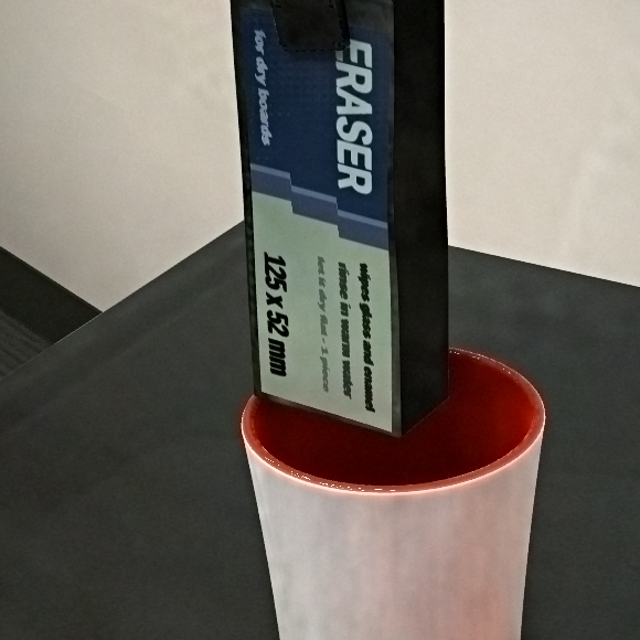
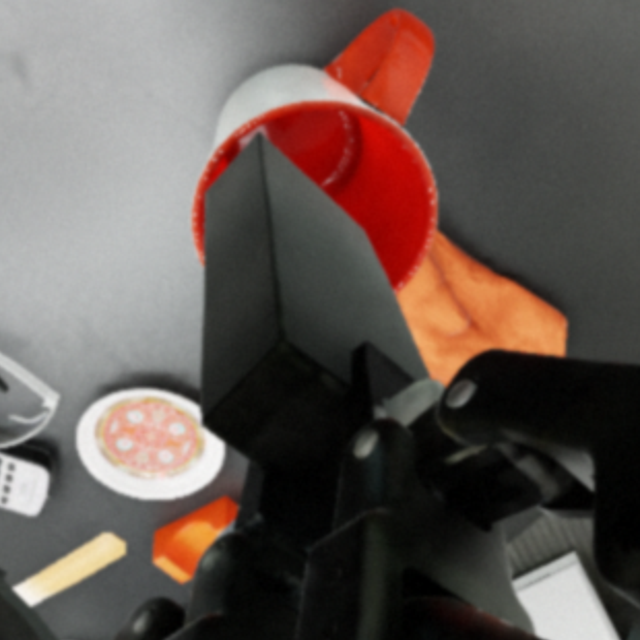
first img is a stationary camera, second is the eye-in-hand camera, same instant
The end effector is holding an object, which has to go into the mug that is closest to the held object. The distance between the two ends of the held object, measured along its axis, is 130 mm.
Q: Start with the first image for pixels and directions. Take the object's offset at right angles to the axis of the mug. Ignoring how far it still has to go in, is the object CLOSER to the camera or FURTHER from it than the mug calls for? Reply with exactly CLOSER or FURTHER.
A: FURTHER
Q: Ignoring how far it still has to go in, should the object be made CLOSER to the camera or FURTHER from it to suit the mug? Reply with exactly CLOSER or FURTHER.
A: CLOSER
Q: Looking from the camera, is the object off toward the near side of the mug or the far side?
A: Far side
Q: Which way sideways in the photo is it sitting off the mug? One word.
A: left
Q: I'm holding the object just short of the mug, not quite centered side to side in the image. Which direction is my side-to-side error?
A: Leftward.
